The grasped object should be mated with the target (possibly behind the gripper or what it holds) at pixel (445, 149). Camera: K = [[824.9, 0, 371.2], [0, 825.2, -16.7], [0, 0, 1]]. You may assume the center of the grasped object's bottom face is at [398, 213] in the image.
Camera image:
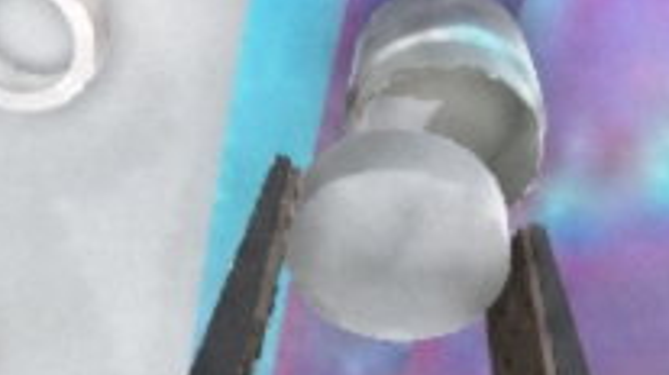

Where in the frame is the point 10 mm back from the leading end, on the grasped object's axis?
[396, 244]

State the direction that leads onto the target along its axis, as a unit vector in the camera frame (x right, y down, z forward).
[0.06, -0.31, 0.95]

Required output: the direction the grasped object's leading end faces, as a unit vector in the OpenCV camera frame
[0.07, -0.44, 0.90]

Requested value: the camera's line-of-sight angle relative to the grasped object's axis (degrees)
42

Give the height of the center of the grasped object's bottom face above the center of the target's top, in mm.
6.1

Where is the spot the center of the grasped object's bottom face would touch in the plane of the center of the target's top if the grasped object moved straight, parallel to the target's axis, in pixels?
[399, 198]

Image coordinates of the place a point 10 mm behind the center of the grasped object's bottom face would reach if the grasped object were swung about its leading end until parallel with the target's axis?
[397, 239]

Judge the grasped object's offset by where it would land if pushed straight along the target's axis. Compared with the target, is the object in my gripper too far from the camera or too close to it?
It's too far from the camera.

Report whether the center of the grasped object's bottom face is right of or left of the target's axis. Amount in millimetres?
11.1 mm left

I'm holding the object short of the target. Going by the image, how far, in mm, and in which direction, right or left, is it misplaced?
11.1 mm, left

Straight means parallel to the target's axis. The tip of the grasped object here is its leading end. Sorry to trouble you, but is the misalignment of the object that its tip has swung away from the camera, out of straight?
No
